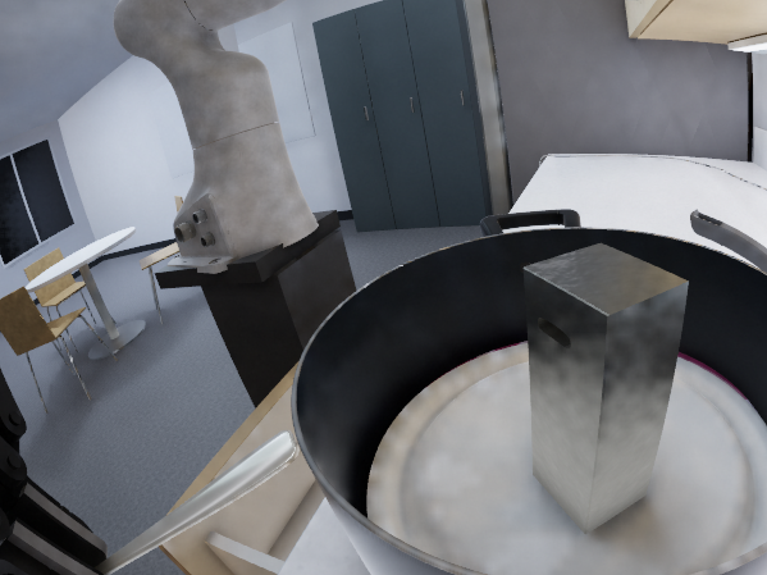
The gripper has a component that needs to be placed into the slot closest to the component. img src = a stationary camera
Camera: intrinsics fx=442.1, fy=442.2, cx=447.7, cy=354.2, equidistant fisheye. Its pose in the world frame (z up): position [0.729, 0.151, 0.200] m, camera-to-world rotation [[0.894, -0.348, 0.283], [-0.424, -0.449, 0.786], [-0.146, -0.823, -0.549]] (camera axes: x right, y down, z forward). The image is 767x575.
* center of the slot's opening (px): (553, 331)
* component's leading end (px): (294, 439)
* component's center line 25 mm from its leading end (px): (228, 485)
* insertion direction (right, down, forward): [0.89, -0.35, 0.28]
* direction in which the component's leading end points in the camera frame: [0.80, -0.55, 0.25]
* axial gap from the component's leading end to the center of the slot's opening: 87.7 mm
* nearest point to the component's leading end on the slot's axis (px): (291, 436)
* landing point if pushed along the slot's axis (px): (549, 337)
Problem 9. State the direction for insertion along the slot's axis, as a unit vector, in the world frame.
[1.00, 0.00, 0.00]
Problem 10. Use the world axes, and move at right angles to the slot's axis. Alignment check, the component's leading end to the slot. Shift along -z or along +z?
+z
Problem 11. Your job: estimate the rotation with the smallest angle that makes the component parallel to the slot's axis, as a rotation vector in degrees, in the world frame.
[0, 11, -6]
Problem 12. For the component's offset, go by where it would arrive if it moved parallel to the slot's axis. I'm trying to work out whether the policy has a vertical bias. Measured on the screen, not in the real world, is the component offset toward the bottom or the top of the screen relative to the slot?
Bottom
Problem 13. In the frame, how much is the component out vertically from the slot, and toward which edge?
1.1 mm, toward the bottom edge
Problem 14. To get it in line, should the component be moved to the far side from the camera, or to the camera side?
To the camera side, 3.6 mm.
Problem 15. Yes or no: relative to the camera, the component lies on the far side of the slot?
Yes
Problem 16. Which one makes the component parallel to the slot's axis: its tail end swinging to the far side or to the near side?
near side
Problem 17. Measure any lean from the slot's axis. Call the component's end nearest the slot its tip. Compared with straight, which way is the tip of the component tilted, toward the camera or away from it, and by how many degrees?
Toward the camera, 2°
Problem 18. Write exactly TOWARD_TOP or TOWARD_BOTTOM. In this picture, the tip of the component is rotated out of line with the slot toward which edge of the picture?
TOWARD_TOP
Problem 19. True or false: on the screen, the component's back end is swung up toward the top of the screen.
False
